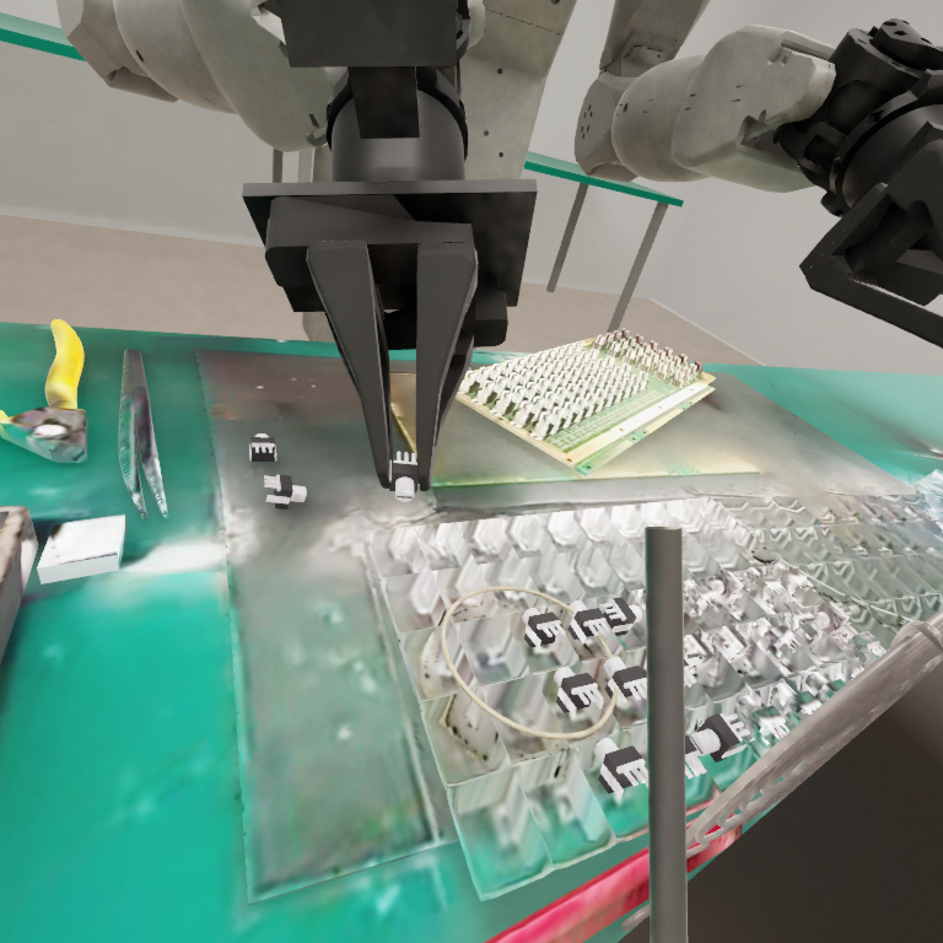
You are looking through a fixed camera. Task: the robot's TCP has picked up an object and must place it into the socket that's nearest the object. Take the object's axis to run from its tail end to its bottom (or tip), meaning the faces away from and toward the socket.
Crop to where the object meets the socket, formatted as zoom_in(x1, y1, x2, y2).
zoom_in(280, 410, 490, 620)
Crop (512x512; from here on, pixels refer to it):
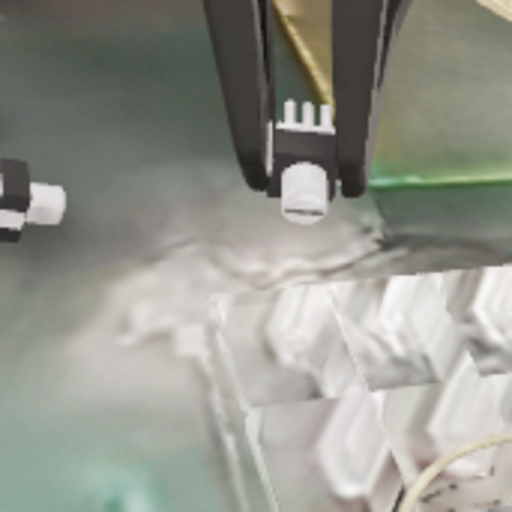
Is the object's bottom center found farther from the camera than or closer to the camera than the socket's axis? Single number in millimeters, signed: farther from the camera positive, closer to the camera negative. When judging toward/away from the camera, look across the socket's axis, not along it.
5.7
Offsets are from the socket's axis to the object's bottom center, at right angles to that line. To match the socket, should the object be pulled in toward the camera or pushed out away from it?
Pulled in
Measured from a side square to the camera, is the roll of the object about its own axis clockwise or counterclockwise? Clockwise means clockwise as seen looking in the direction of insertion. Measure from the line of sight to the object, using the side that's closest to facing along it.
counterclockwise
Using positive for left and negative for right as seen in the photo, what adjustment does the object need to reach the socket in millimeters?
-2.9 mm
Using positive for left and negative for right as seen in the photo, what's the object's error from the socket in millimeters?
+2.9 mm
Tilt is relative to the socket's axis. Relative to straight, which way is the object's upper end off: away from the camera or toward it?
Its upper end is off toward the camera.
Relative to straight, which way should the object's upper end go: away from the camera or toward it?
Its upper end should go away from the camera.
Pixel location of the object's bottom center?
(299, 187)
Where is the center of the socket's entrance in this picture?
(285, 344)
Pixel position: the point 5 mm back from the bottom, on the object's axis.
(304, 164)
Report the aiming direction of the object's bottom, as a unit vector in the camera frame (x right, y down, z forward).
[-0.22, 0.66, 0.72]
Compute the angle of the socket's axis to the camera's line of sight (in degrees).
47°
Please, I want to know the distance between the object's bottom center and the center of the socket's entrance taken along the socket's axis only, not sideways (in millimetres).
25.3 mm
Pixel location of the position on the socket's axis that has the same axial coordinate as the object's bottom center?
(314, 215)
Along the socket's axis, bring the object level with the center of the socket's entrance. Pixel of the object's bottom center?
(272, 315)
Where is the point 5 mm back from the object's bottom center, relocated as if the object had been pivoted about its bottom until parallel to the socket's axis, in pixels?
(305, 159)
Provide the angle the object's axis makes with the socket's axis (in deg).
13°
